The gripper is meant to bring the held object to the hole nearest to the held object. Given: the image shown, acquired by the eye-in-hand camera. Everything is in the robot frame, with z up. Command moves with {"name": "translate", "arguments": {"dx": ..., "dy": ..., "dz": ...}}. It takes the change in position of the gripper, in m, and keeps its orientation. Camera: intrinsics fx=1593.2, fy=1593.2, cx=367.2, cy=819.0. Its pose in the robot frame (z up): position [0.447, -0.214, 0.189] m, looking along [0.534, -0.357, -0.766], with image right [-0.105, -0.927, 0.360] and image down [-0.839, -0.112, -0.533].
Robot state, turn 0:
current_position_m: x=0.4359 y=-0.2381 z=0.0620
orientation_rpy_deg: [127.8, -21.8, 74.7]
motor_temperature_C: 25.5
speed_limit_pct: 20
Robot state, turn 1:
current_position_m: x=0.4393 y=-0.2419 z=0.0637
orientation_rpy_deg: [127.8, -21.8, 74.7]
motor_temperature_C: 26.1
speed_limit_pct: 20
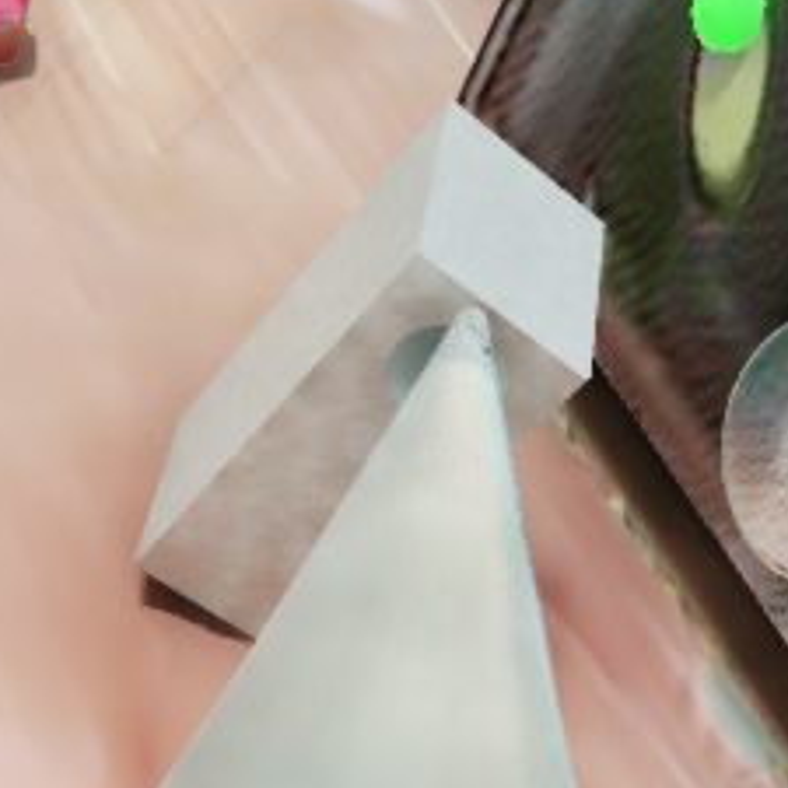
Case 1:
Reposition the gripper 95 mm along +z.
{"name": "translate", "arguments": {"dx": 0.0000, "dy": 0.0000, "dz": 0.0950}}
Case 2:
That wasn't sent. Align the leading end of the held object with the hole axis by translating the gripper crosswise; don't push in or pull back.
{"name": "translate", "arguments": {"dx": -0.0003, "dy": -0.0010, "dz": -0.0111}}
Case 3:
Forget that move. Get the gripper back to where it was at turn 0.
{"name": "translate", "arguments": {"dx": -0.0034, "dy": 0.0038, "dz": -0.0017}}
